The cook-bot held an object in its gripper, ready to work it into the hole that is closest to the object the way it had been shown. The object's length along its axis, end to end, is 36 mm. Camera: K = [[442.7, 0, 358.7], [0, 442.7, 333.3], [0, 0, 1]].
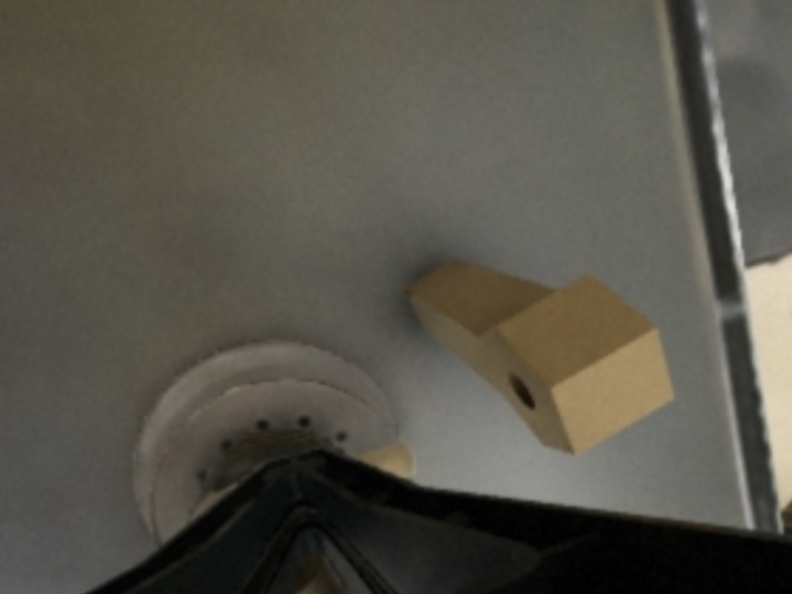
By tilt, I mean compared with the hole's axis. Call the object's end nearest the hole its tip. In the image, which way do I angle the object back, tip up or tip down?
Tip up
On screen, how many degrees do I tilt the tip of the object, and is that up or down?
11°, up
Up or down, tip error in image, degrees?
Down 11°
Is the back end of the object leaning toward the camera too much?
Yes
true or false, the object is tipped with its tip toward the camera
false
